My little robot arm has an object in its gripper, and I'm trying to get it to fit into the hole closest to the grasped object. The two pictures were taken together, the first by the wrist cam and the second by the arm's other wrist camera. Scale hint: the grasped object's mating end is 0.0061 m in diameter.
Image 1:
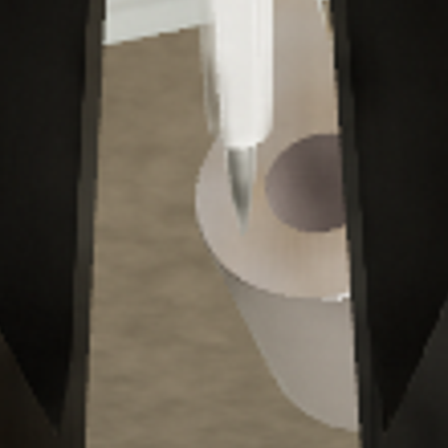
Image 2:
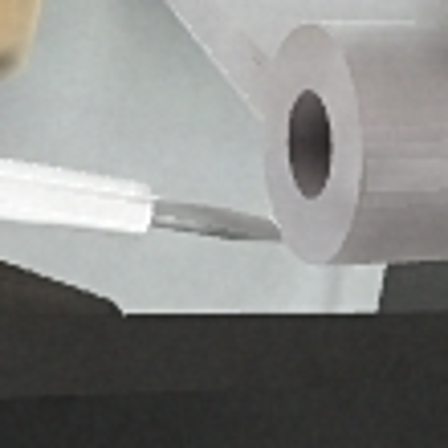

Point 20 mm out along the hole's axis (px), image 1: (281, 72)
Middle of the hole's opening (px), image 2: (309, 144)
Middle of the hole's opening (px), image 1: (322, 182)

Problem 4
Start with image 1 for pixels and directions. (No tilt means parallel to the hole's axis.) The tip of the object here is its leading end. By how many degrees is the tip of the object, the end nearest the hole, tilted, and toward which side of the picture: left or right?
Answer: 12° to the left
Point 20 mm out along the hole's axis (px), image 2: (138, 150)
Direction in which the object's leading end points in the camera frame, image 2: [0.86, 0.13, 0.49]

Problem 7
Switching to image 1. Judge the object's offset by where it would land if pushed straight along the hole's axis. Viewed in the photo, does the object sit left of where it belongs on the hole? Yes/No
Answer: Yes
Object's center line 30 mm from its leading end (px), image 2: (24, 193)
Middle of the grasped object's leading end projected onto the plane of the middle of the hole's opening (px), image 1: (252, 238)
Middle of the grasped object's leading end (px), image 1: (242, 217)
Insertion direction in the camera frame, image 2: [0.92, -0.04, 0.40]
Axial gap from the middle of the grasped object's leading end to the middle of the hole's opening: 4 mm
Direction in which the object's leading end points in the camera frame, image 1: [0.03, 0.66, 0.75]
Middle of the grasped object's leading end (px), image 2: (276, 230)
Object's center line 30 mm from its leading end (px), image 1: (236, 32)
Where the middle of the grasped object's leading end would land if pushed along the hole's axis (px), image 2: (313, 228)

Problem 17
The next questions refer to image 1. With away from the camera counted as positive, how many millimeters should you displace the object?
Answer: 3 mm

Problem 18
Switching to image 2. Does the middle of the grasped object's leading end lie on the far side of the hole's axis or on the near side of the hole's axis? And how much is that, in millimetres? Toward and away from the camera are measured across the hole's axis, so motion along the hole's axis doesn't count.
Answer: 0 mm

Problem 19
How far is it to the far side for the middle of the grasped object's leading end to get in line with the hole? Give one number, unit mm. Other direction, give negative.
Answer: 0
